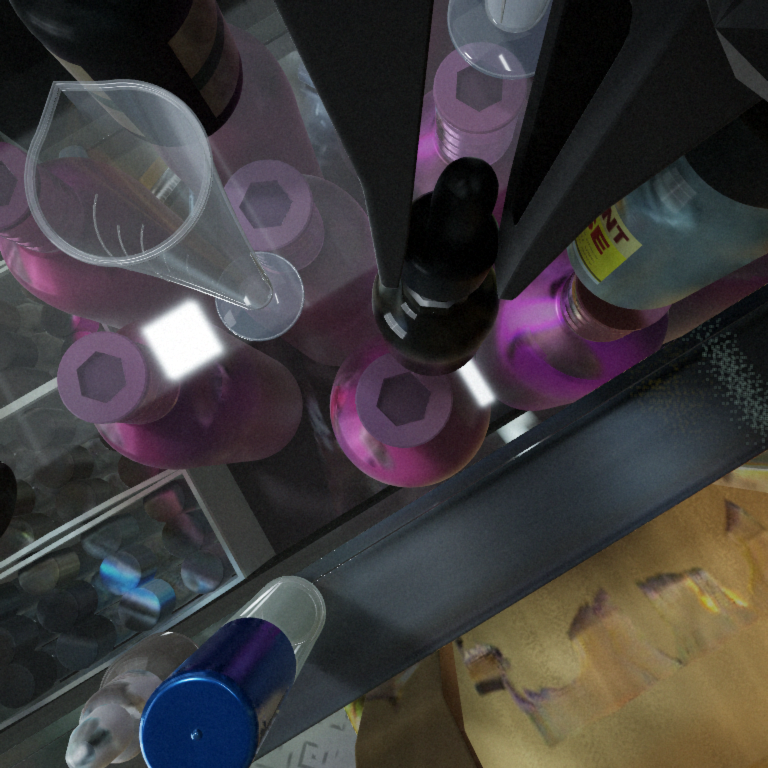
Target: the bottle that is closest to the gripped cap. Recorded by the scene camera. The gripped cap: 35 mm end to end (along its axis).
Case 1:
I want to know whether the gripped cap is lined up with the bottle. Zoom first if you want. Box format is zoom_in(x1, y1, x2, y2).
zoom_in(300, 100, 550, 350)
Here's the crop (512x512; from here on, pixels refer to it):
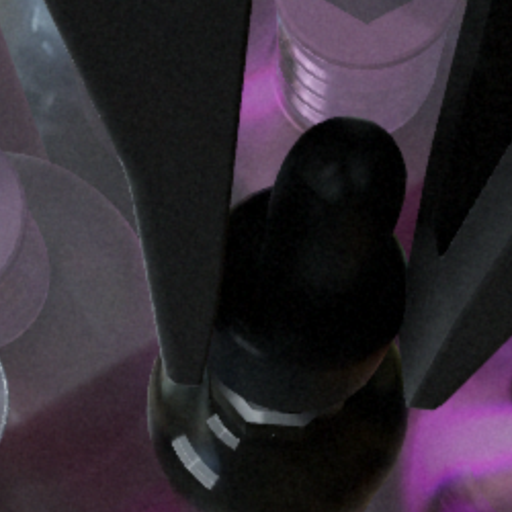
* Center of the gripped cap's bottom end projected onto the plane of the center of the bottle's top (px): (287, 338)
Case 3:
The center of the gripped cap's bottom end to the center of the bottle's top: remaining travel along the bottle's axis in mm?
Unclear from nearly end-on: probably 0 to 12 mm. A look from the side would settle it.
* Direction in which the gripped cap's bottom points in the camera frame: [-0.08, 0.25, 0.97]
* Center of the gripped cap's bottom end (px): (289, 323)
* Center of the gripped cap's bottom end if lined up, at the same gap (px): (283, 342)
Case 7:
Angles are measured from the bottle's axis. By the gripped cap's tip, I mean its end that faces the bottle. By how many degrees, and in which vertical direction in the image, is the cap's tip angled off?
9.5° down
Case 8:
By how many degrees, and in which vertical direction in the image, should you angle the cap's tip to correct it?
9.5° up
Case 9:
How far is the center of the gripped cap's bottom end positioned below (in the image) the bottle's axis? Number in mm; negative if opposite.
-2.2
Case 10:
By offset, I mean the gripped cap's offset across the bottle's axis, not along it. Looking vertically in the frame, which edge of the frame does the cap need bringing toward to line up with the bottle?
The bottom edge
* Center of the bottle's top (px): (281, 356)
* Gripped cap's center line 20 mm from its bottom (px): (323, 235)
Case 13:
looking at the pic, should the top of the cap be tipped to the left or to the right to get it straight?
left
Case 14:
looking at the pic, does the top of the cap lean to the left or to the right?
right
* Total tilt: 12.4 degrees
